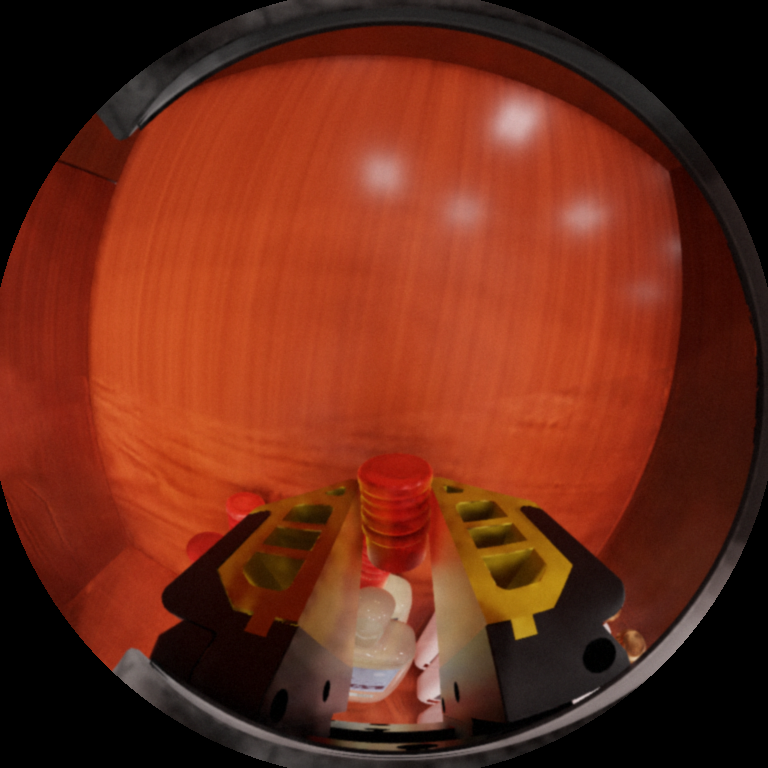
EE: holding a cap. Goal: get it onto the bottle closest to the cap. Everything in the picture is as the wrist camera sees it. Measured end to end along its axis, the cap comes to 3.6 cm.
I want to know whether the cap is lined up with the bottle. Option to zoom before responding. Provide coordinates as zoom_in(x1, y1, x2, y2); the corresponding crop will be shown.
zoom_in(270, 410, 480, 620)
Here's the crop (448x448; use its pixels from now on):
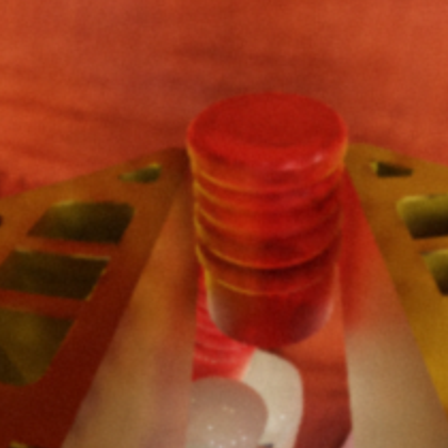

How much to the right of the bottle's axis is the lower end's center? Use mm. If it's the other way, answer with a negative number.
+2.8

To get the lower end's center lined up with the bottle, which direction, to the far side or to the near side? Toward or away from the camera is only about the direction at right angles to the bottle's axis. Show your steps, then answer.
Lower end at (270, 305), bottle at (222, 410)
Gap along the axis ≈ 31.9 mm
Pushed straight on, it lands at (239, 402)
Its miss has a component of 12.0 px to the far side
Scale that way ≈ 3.8 px/mm
Offset = 12.0 / 3.8 = 3.2 mm
Answer: near side
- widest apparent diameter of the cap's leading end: 123 px
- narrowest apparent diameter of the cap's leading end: 83 px
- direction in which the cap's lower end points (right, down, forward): [0.04, 0.98, 0.18]
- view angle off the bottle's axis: 33 degrees
